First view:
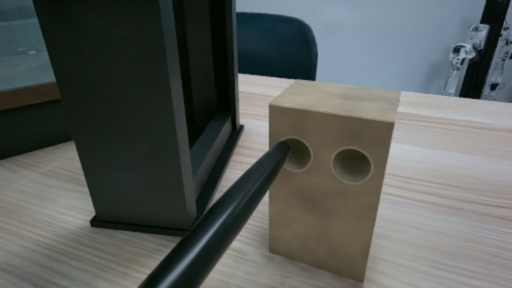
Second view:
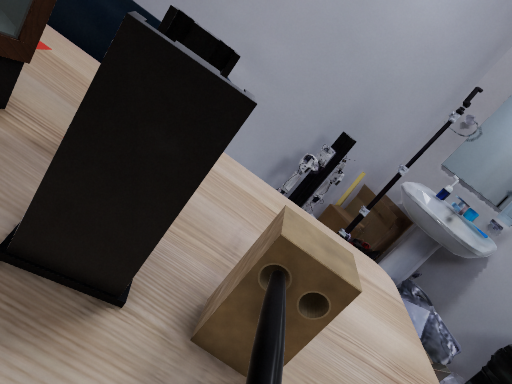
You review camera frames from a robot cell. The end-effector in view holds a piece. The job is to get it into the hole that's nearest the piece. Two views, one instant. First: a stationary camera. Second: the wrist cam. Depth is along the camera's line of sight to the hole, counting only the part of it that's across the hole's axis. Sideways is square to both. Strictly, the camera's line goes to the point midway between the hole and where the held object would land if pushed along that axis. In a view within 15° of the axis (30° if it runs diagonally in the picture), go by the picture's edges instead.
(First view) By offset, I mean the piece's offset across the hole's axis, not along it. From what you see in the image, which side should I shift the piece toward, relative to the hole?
The right

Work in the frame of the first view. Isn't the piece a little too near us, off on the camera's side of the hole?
Yes

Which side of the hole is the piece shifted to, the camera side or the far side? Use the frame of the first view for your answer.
The camera side, 4.6 mm.
